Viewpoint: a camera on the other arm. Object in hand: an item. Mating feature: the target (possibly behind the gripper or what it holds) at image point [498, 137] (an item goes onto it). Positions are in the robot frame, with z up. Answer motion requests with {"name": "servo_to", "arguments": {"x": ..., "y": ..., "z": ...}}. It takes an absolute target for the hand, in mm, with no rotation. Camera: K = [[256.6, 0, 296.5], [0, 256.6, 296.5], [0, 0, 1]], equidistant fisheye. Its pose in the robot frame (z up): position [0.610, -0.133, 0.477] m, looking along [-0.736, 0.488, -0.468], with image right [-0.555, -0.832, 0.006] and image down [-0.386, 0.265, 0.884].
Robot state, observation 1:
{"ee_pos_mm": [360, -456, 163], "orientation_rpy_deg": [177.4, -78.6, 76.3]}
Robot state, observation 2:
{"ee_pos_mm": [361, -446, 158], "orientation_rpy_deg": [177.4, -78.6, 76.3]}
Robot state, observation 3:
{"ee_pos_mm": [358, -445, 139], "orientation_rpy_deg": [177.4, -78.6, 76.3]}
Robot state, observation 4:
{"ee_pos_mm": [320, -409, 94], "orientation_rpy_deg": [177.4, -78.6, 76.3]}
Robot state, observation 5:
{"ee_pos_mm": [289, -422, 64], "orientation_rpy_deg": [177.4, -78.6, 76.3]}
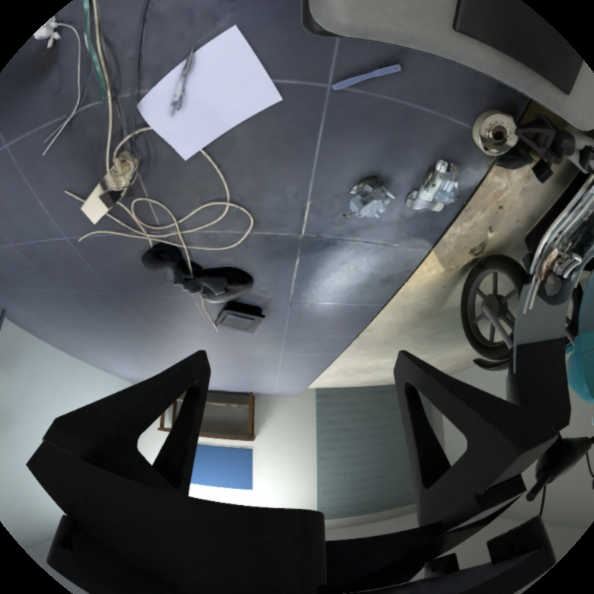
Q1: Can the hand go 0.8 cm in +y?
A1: {"name": "servo_to", "arguments": {"x": 289, "y": -414, "z": 64}}
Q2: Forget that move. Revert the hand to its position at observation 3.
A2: {"name": "servo_to", "arguments": {"x": 358, "y": -445, "z": 139}}
